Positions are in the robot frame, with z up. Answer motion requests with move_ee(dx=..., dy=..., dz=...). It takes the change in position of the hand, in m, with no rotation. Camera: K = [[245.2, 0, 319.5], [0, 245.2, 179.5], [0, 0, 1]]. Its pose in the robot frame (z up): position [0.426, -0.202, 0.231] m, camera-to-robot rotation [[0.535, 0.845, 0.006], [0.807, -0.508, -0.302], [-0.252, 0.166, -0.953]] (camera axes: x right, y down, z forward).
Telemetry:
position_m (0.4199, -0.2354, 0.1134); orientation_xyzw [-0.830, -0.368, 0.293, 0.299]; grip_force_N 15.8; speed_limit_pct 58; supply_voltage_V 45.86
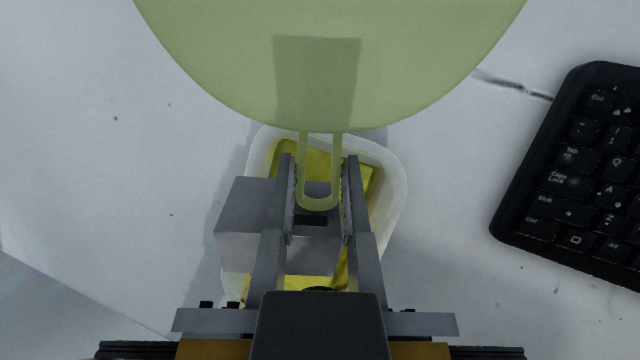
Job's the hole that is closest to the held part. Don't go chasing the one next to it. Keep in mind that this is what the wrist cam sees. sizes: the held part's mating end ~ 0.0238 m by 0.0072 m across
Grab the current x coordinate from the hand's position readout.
0.4199 m
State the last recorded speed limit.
58%
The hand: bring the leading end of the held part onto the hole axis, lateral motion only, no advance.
move_ee(dx=0.0012, dy=-0.0046, dz=0.0086)
